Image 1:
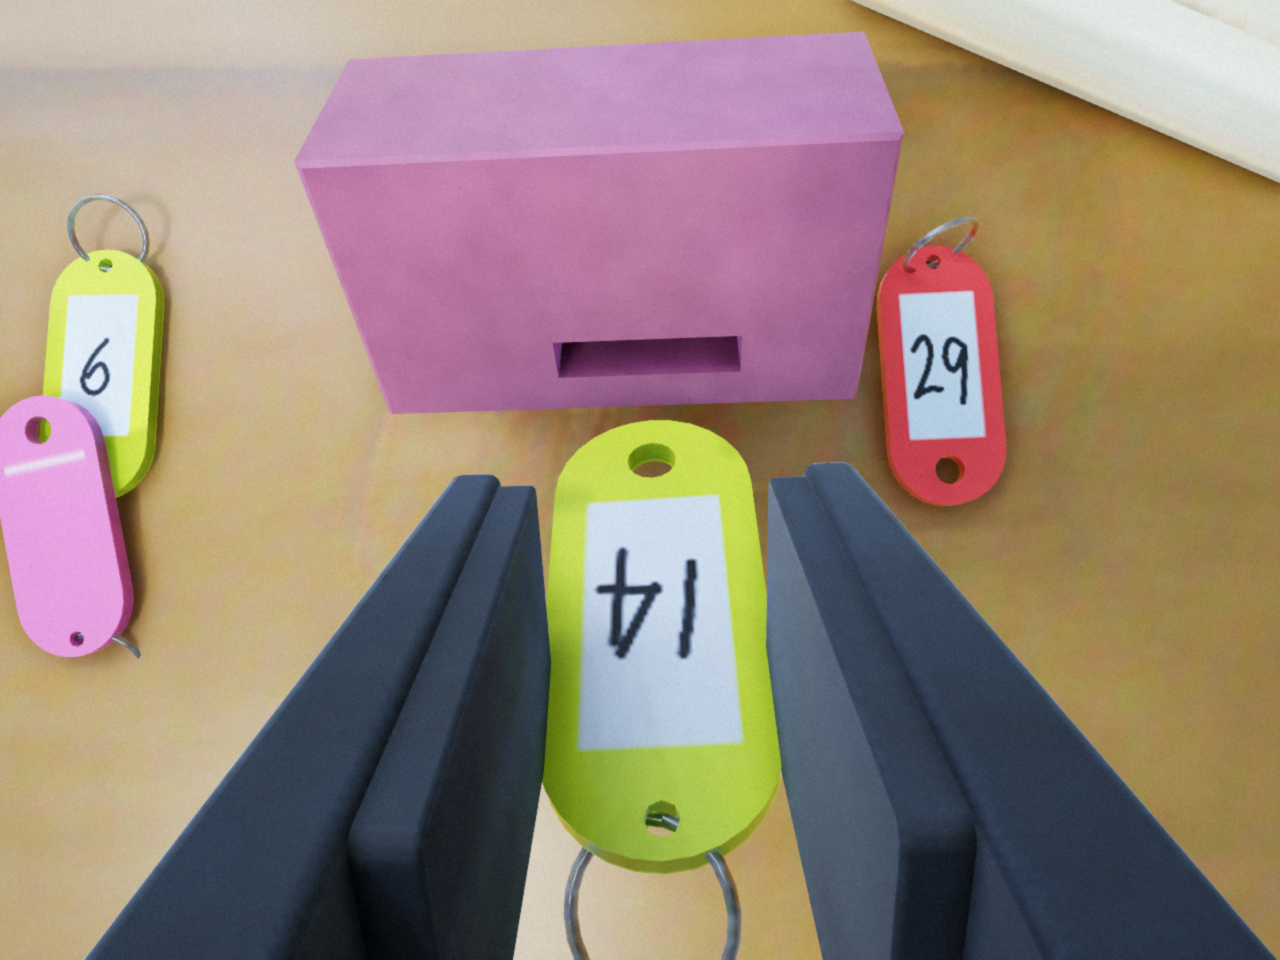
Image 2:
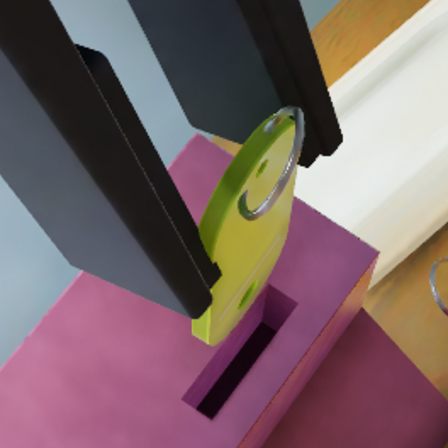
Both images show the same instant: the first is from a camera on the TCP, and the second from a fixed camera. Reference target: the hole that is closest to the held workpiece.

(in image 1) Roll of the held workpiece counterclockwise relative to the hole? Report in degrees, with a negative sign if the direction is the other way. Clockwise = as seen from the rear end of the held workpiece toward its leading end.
2
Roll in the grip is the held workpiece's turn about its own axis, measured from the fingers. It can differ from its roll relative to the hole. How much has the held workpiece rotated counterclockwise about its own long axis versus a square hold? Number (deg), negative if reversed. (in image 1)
3
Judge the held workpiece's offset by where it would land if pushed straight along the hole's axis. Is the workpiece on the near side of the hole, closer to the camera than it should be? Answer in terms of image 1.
Yes
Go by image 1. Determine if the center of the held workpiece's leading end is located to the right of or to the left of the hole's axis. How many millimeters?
0.5 mm right
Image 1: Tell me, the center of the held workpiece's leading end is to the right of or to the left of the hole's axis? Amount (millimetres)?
0.5 mm right
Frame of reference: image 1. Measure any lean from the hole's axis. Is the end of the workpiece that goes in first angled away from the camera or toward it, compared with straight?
away
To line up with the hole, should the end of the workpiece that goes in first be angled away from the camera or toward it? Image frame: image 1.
toward
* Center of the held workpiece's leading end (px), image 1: x=651, y=429
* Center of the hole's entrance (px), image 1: x=647, y=357
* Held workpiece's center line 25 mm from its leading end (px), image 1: x=656, y=606
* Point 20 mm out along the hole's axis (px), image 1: x=647, y=471
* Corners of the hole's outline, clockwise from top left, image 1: x=552, y=342, x=742, y=335, x=740, y=371, x=558, y=377
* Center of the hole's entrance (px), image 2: x=240, y=350
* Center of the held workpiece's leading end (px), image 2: x=238, y=307
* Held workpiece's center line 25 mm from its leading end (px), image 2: x=245, y=235
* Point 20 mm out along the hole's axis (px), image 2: x=248, y=305
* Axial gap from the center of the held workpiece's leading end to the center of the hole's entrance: 15.1 mm
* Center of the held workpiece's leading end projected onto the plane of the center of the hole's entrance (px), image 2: x=233, y=341
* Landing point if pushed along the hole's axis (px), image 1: x=651, y=345
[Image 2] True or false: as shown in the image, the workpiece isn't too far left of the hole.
False
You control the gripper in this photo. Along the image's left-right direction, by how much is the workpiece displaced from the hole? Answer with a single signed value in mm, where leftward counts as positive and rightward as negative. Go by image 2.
+1.4 mm
